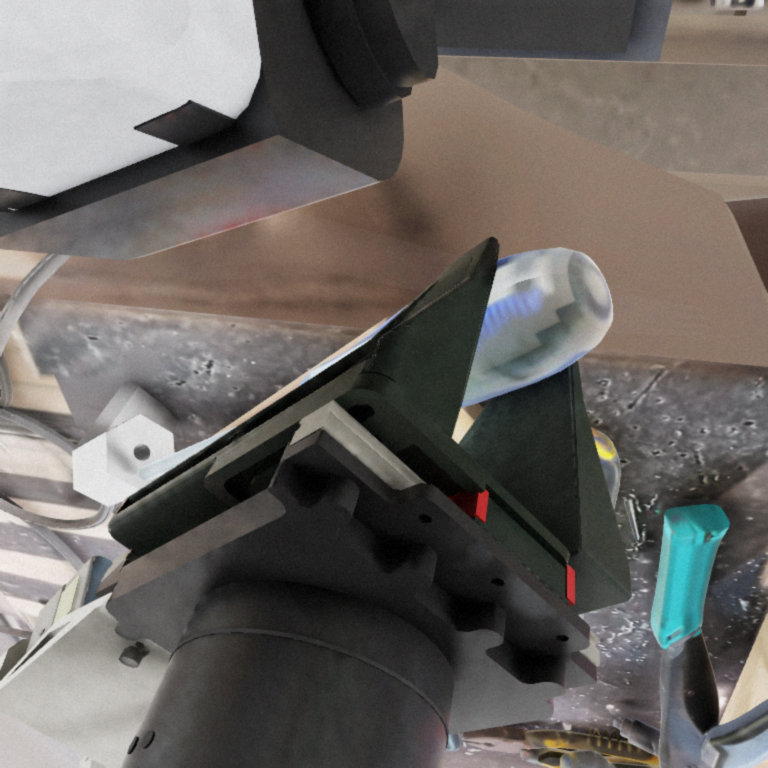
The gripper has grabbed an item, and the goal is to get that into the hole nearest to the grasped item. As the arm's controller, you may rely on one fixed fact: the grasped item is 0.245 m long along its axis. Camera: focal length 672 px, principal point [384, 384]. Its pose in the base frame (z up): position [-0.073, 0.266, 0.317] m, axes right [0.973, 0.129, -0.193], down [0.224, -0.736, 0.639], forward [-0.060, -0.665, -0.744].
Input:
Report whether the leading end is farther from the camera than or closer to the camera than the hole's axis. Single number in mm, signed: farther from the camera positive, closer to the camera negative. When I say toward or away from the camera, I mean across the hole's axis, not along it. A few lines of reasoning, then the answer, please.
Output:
Leading end at [144, 474], hole at [142, 452]
Gap along the axis ≈ 6.2 mm
Pushed straight in, it lands at [139, 476]
Its miss has a component of 13.0 px closer to the camera
Scale that way ≈ 1.92 px/mm
Offset = 13.0 / 1.92 = 6.8 mm
So: -6.8
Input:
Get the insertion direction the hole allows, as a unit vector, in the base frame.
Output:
[-0.64, -0.74, -0.20]
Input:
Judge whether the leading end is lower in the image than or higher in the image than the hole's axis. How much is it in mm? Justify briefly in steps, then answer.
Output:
Leading end at [144, 474], hole at [142, 452]
Gap along the axis ≈ 6.2 mm
Pushed straight in, it lands at [139, 476]
Its miss has a component of 20.6 px down in the image
Scale that way ≈ 2.01 px/mm
Offset = 20.6 / 2.01 = 10.2 mm
So: Lower, 10.2 mm
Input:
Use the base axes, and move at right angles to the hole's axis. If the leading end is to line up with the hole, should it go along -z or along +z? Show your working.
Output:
Move down in the image ≈ -10.2 mm, along [0.60, -0.64, 0.47]
Move farther from the camera ≈ 6.8 mm, along [0.48, -0.18, -0.86]
z: -10.2 × 0.47 + 6.8 × -0.86 = -10.6 mm
So: -z
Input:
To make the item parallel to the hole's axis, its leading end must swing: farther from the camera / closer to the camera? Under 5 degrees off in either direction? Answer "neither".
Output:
neither
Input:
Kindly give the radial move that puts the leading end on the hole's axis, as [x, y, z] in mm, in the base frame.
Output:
[-2.9, 5.4, -10.7]
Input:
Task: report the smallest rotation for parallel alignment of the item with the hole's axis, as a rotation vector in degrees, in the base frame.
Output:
[0, 0, 0]
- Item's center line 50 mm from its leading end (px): [194, 452]
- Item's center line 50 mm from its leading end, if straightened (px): [194, 452]
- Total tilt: 0 degrees
